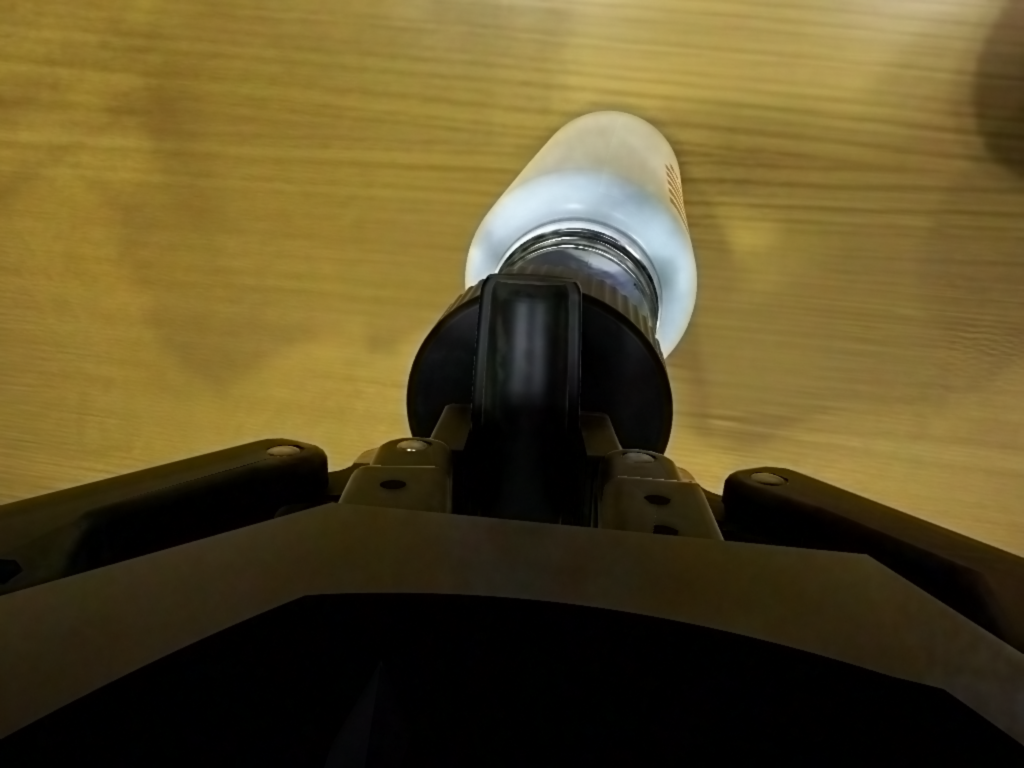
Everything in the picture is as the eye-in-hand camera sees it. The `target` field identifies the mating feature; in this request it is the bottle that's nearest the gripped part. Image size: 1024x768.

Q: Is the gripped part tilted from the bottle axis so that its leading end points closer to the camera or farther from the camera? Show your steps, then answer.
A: If it were straight, the gripped part would be seen about 28° from end-on
It's seen about 23° from end-on
Its tail end leans 28 - 23 = 5° closer to the camera, so its leading end points farther from the camera
So: farther

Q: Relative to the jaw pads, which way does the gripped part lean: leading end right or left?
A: right

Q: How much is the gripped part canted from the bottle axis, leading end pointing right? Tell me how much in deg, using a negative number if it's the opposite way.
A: -2

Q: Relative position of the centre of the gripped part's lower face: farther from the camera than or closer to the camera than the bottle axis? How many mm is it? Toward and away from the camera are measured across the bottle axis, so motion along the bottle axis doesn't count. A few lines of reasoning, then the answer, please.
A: Leading end at [543, 382], bottle at [568, 326]
Gap along the axis ≈ 50.4 mm
Pushed straight on, it lands at [563, 317]
Its miss has a component of 7.4 px closer to the camera
Scale that way ≈ 2.69 px/mm
Offset = 7.4 / 2.69 = 2.8 mm
So: closer, 2.8 mm

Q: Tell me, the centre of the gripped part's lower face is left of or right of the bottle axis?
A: left

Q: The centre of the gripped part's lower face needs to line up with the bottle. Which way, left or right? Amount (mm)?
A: right, 2.5 mm
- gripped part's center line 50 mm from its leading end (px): [526, 469]
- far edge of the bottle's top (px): [547, 397]
